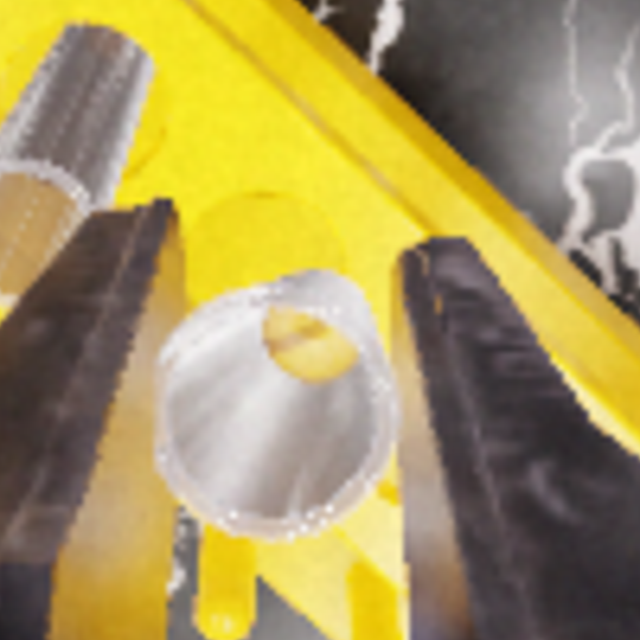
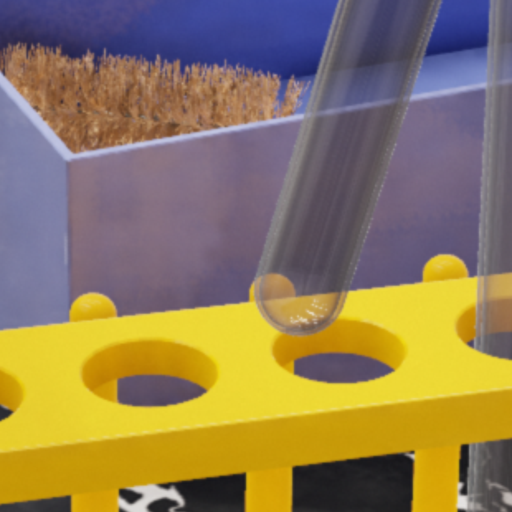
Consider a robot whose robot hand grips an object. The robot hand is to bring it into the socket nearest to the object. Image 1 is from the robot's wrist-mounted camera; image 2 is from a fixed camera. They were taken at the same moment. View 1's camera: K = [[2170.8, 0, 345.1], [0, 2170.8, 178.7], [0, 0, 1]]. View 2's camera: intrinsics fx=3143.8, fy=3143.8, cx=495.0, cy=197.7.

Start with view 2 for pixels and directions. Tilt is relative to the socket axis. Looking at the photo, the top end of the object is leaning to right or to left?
right
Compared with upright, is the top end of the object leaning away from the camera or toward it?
toward
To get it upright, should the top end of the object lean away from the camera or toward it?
away
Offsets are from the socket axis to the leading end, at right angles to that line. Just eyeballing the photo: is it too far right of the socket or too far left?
It's too far left.
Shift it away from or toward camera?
Away
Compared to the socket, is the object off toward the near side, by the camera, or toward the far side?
Toward the near side, 3.3 mm.
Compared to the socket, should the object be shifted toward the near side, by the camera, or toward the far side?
Toward the far side, 3.3 mm.
